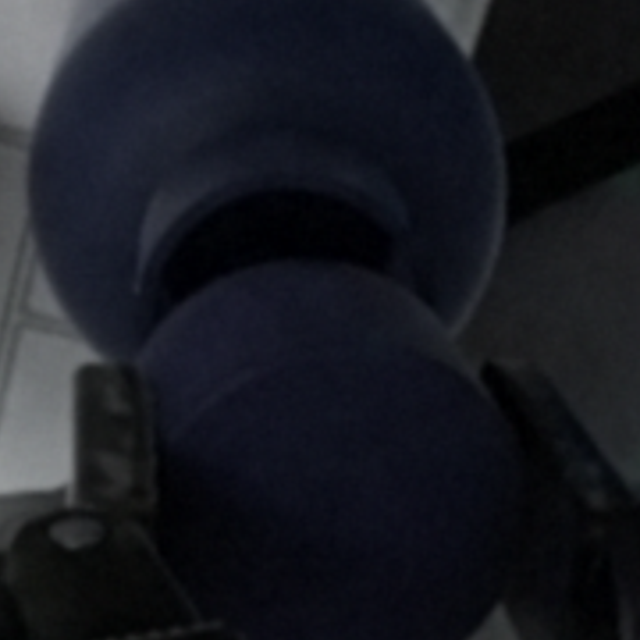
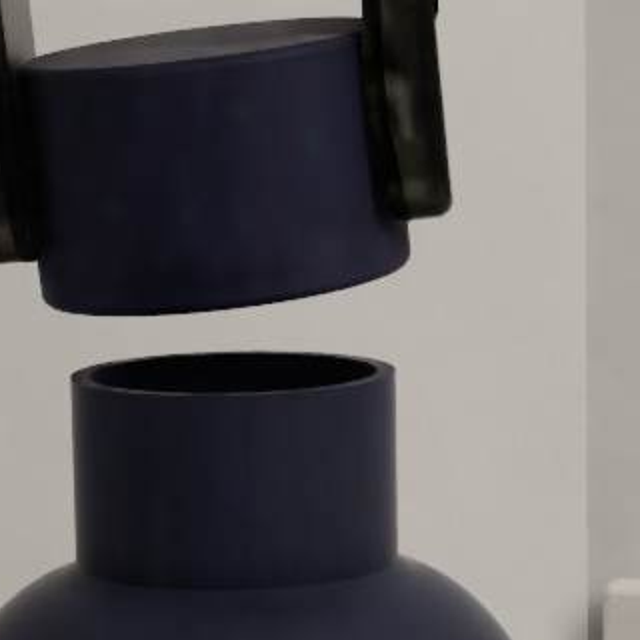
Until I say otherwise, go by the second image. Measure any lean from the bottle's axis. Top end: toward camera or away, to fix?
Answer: away

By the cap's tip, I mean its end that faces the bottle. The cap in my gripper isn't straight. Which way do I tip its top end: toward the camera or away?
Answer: Away from the camera.

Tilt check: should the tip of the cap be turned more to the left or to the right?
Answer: left

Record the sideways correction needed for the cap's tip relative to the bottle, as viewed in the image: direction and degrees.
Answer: Left, 5°

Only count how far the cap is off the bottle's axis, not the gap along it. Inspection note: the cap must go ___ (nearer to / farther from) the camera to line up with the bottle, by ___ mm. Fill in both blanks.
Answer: Nearer to, 10.3 mm
